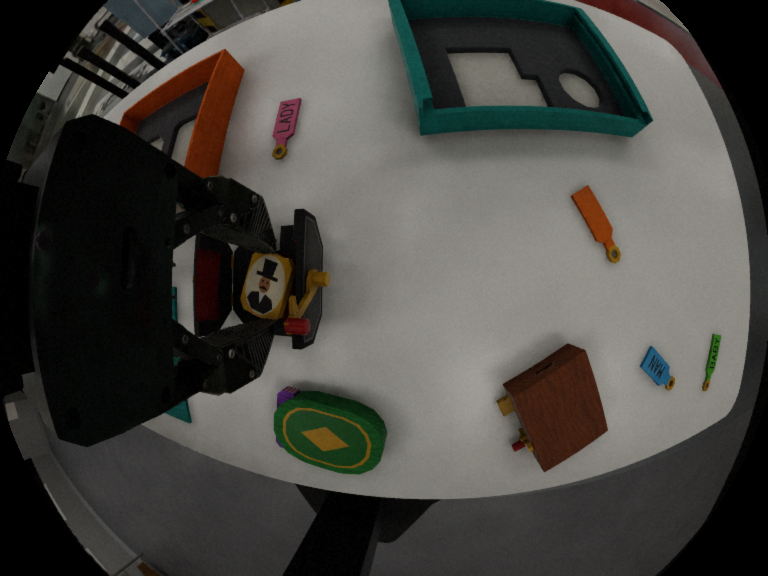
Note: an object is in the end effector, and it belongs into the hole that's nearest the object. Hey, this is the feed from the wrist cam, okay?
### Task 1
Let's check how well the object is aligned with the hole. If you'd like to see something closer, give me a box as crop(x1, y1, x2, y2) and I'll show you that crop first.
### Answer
crop(230, 210, 360, 340)
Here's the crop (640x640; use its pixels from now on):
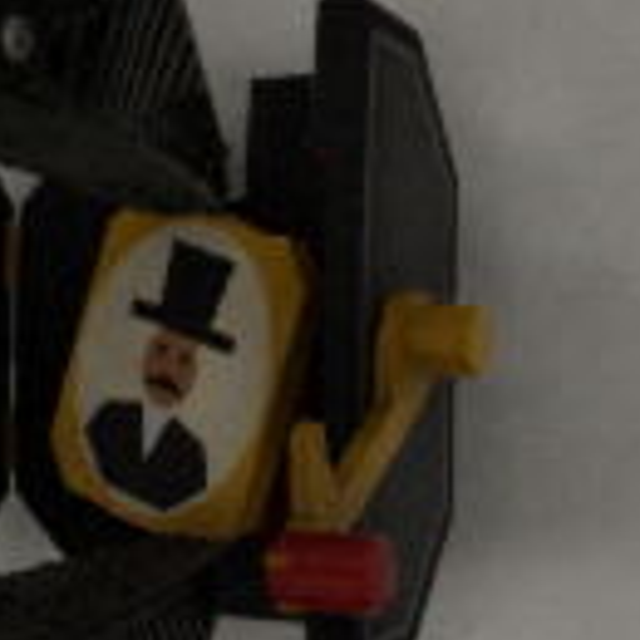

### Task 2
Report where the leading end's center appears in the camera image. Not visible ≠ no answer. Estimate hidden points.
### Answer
(193, 370)

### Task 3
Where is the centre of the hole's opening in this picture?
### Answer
(194, 373)

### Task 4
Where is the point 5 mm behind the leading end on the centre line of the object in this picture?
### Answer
(176, 369)

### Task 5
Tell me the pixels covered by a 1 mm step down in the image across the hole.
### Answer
6.4

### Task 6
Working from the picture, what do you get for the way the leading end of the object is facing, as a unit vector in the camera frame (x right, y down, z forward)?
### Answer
[0.17, 0.01, 0.99]

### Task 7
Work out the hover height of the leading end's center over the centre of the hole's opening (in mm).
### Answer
3.5 mm

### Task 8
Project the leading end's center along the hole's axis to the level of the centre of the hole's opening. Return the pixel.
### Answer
(205, 370)

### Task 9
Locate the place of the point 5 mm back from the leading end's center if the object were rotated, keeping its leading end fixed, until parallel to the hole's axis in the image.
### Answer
(176, 369)

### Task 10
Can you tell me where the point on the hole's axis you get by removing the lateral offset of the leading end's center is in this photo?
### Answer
(182, 372)

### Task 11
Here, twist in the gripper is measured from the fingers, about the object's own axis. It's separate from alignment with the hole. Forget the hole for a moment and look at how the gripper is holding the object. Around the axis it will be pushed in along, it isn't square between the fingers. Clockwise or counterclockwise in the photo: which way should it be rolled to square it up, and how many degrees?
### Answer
counterclockwise, 19 degrees

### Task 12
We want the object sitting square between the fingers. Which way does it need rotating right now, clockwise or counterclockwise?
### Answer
It needs rotating counterclockwise, by 19°.

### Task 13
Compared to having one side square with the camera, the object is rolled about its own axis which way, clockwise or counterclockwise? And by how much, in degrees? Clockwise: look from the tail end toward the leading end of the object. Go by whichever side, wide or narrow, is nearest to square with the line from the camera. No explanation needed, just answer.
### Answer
Clockwise, 18 degrees

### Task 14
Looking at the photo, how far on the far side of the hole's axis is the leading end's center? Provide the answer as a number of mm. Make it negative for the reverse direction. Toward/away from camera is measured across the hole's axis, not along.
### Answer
-2.2

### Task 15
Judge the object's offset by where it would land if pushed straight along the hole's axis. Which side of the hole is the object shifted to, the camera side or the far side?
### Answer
The camera side, 2.2 mm.

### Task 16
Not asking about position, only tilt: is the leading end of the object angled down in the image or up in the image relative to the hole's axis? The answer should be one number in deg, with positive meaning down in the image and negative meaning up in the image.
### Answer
0

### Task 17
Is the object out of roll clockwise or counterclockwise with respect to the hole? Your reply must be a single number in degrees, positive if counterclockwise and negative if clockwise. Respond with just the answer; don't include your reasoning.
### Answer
-19
